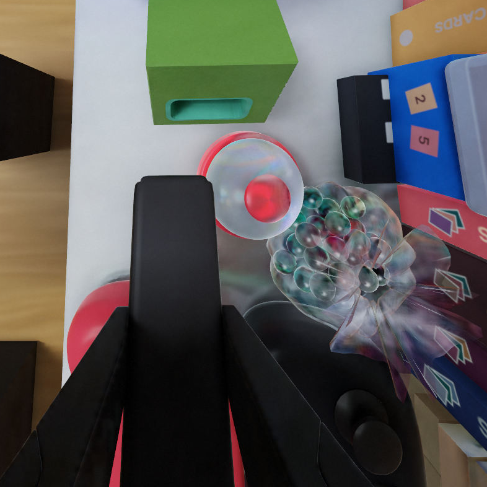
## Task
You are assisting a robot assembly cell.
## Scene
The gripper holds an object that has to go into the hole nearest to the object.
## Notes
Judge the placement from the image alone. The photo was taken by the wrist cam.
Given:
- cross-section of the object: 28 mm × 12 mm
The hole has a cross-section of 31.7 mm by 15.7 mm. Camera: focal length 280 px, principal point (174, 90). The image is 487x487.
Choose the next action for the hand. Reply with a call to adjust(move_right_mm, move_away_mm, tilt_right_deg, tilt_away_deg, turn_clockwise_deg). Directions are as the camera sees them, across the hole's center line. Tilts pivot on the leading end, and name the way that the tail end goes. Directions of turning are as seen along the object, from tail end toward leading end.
adjust(15.3, 0.0, 1, -8, -1)
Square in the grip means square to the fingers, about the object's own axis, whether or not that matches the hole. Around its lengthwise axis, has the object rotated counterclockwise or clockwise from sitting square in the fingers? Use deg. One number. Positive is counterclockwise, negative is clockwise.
0.0
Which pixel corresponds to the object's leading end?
(173, 176)
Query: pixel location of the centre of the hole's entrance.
(208, 109)
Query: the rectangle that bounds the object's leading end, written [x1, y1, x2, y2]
[140, 173, 207, 179]
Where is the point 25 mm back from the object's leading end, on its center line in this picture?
(174, 255)
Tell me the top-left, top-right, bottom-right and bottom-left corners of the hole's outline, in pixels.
(170, 100), (249, 98), (241, 118), (170, 119)
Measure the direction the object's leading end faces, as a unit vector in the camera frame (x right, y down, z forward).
[-0.01, -0.90, 0.44]
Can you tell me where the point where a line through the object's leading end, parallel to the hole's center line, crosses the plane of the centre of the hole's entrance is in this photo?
(172, 112)
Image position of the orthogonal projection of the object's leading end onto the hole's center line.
(215, 174)
